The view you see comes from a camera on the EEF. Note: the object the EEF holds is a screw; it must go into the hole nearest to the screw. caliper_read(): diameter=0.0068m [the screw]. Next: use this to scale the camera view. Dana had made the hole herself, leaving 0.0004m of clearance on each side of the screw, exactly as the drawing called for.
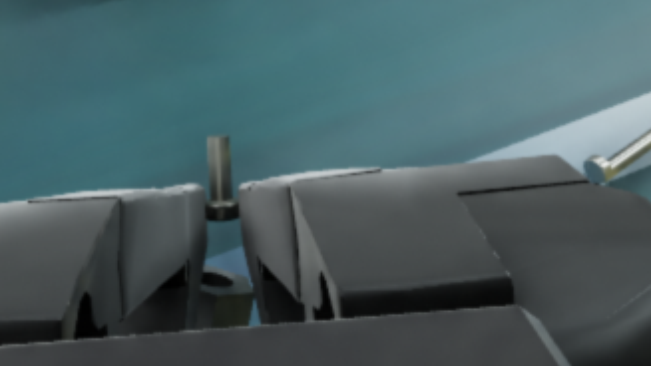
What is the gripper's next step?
Swing the screw's back end 14 degrees right, pivoting on its leading end. Then slide it straight in.
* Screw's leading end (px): [223, 217]
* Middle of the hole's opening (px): [212, 279]
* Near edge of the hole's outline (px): [210, 286]
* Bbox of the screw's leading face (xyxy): [203, 212, 242, 222]
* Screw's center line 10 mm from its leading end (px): [220, 160]
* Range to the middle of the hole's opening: 15.3 cm
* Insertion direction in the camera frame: [-0.19, 0.98, -0.02]
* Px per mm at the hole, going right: 5.7
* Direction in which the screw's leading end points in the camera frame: [0.05, 1.00, 0.00]
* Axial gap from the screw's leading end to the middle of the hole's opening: 11 mm
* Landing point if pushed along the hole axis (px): [210, 278]
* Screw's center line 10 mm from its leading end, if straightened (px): [234, 161]
